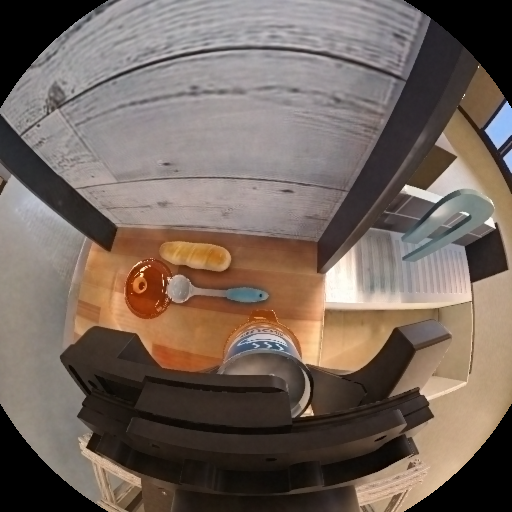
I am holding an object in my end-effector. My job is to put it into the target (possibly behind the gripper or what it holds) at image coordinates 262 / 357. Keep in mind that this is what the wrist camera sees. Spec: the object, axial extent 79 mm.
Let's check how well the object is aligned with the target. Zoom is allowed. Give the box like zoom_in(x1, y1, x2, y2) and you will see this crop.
zoom_in(210, 290, 350, 430)
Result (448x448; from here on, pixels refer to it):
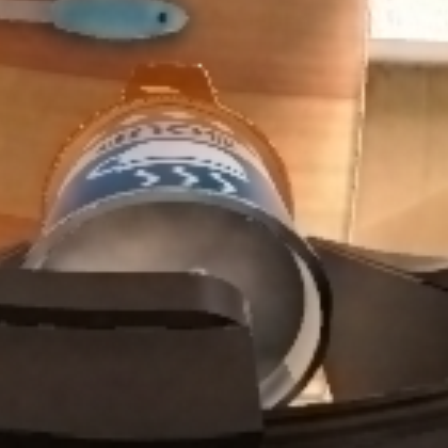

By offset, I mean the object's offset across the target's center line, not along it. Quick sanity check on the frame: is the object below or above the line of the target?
Above

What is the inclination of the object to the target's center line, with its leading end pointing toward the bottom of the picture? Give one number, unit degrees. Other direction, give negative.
-12

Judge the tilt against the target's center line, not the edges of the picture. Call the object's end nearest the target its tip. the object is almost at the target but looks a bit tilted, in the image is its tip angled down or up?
its tip is angled up.

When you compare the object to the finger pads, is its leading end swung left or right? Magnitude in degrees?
1° right

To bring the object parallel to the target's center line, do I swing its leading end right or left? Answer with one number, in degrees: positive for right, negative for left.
0

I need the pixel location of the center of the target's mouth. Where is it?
(167, 217)

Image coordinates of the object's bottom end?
(167, 203)

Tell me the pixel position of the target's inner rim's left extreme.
(45, 214)

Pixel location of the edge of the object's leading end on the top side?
(167, 105)

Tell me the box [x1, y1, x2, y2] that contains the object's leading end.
[65, 105, 270, 290]

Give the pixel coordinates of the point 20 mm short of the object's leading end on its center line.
(168, 227)

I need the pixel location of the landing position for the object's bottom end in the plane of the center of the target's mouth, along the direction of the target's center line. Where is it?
(167, 199)
